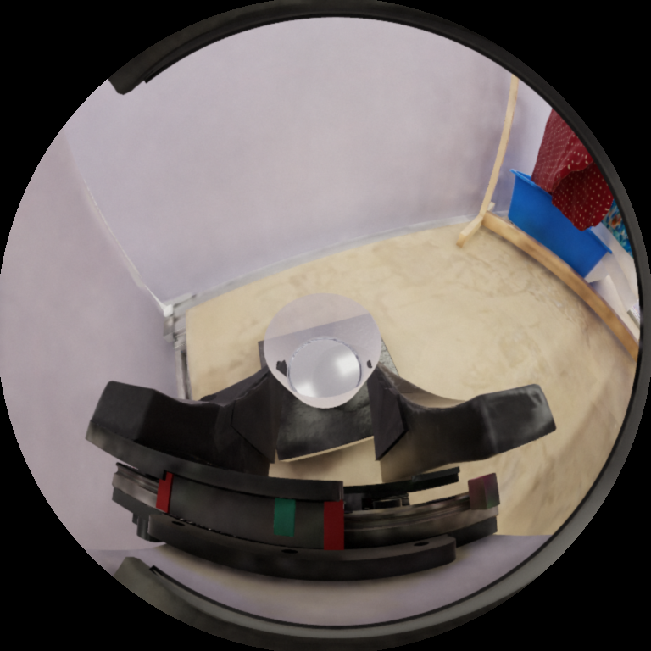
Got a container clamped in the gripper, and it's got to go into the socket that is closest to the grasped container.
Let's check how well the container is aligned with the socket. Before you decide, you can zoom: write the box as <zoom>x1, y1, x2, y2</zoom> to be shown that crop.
<zoom>240, 260, 460, 480</zoom>
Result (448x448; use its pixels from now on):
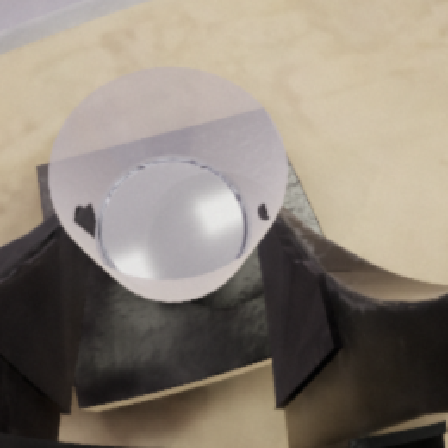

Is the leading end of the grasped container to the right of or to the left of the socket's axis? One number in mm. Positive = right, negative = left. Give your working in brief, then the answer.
Bottom at (172, 225), socket at (218, 235)
Gap along the axis ≈ 18.8 mm
Pushed straight in, it lands at (175, 245)
Its miss has a component of 43.1 px left
Scale that way ≈ 2.66 px/mm
Offset = 43.1 / 2.66 = 16.2 mm
Answer: -16.2

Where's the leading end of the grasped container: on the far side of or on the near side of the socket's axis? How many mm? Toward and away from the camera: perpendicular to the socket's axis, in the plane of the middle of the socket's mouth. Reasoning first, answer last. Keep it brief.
Bottom at (172, 225), socket at (218, 235)
Gap along the axis ≈ 18.8 mm
Pushed straight in, it lands at (175, 245)
Its miss has a component of 9.1 px to the near side
Scale that way ≈ 2.46 px/mm
Offset = 9.1 / 2.46 = 3.7 mm
Answer: near side, 3.7 mm

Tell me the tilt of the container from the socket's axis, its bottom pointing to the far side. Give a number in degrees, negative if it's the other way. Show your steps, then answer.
If it were straight, the container would be seen about 24° from end-on
It's seen about 21° from end-on
Its rear end leans 24 - 21 = 3° to the near side, so its bottom points to the far side
Answer: 3
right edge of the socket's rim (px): (291, 233)
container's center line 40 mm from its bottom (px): (167, 170)
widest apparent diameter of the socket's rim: 147 px
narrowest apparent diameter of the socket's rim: 136 px
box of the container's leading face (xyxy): [94, 156, 250, 302]
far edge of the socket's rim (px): (215, 171)
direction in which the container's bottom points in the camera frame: [0.03, 0.53, 0.85]
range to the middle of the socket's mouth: 17.6 cm
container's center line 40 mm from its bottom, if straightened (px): (164, 164)
